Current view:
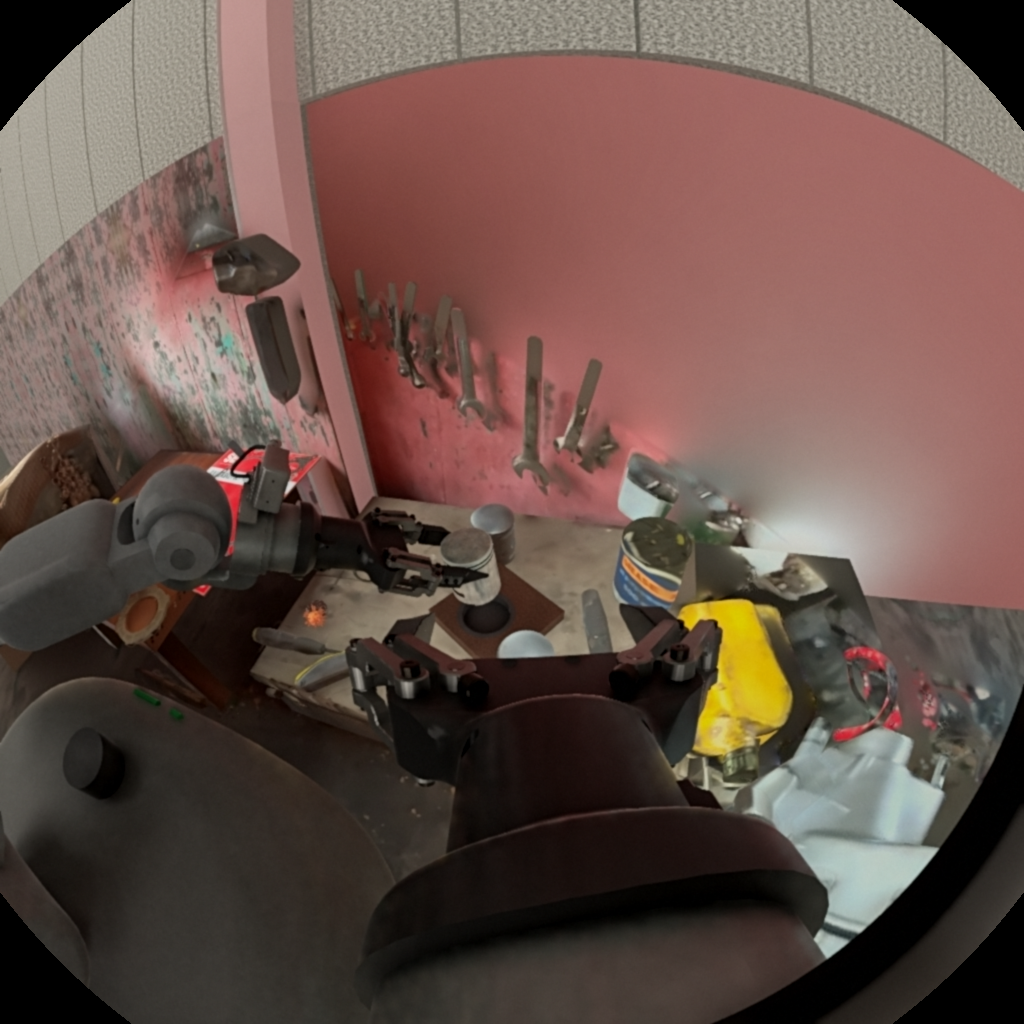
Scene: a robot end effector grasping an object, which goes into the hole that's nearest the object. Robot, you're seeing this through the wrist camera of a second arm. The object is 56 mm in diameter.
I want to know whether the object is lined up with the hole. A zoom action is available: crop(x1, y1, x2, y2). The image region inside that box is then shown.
crop(410, 520, 560, 670)
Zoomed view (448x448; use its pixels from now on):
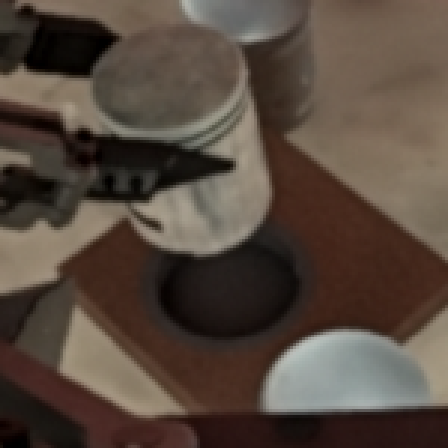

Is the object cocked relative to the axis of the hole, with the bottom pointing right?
yes

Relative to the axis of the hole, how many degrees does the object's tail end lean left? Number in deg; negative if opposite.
4.3

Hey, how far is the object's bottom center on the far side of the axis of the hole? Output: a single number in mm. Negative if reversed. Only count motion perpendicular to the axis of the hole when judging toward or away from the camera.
14.7

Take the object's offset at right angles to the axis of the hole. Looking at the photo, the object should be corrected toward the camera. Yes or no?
Yes

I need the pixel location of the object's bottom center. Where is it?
[199, 198]

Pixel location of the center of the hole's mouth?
[227, 279]

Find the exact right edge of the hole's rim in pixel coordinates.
[299, 268]

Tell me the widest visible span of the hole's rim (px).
145 px

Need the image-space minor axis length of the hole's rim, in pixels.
116 px

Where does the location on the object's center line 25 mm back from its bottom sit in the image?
[188, 156]

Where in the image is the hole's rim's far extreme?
[218, 223]

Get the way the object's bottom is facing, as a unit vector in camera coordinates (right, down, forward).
[0.11, 0.75, 0.65]

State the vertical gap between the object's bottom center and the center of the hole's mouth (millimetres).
36.0 mm

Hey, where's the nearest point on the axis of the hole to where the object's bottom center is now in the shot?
[219, 224]

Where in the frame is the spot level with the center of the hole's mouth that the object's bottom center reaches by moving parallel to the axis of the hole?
[208, 252]
